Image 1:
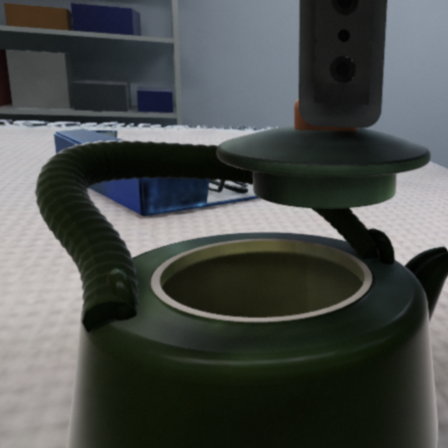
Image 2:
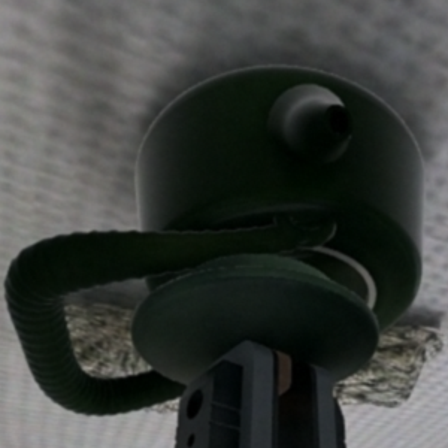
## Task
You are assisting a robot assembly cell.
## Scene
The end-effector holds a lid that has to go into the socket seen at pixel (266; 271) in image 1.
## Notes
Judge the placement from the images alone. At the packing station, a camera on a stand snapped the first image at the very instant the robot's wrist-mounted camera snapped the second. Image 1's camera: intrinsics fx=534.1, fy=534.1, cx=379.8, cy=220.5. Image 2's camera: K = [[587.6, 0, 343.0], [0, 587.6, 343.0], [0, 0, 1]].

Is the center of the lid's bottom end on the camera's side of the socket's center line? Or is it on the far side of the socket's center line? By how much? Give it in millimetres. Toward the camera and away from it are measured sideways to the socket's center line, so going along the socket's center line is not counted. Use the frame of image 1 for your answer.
21.0 mm to the far side
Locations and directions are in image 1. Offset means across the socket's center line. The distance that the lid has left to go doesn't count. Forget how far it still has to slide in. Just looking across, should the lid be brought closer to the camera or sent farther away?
closer
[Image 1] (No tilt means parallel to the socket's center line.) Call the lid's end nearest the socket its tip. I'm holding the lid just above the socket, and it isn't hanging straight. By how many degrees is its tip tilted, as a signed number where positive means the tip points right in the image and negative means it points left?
2°
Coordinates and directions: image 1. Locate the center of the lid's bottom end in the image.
(325, 190)
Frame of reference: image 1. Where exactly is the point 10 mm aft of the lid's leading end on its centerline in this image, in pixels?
(325, 157)
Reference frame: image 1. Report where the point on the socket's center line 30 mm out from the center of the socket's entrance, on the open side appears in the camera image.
(266, 160)
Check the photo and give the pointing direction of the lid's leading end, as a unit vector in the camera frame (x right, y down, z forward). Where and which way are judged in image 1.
[-0.04, 0.96, 0.28]
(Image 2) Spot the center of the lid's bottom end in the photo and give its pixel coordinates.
(259, 302)
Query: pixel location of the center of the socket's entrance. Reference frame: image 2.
(286, 301)
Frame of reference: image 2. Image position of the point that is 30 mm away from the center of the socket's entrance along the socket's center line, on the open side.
(288, 387)
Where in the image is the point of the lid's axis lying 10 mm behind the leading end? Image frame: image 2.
(258, 336)
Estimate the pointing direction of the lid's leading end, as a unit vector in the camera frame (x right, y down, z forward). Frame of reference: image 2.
[-0.05, -0.87, 0.48]
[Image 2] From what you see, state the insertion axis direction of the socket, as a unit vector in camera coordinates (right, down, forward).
[-0.07, -0.86, 0.50]
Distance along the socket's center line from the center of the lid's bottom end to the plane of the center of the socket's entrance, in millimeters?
17.7 mm
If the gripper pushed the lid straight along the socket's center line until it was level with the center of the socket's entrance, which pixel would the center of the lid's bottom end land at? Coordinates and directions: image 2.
(259, 250)
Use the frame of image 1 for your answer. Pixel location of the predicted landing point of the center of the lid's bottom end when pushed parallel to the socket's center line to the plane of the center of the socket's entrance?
(323, 246)
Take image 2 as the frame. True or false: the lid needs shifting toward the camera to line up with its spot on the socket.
False
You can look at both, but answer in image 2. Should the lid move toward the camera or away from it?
away
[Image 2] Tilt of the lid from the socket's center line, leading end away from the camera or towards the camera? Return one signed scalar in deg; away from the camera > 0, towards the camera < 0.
-1
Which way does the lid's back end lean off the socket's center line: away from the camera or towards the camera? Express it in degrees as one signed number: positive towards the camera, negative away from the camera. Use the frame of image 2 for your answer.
-1
